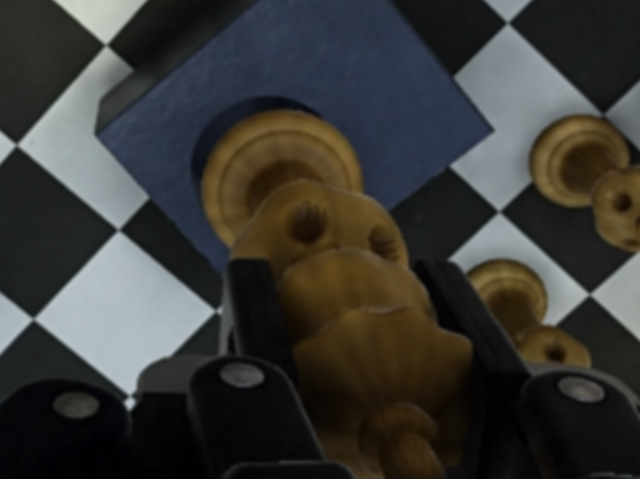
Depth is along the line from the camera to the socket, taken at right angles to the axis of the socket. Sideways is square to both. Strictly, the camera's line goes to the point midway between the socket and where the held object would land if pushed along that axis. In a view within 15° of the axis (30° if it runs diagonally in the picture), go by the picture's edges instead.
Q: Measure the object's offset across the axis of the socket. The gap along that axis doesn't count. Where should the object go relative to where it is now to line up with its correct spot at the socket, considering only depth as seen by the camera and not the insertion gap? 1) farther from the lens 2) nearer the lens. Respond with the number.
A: 1
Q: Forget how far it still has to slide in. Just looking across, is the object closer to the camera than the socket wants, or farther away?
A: closer
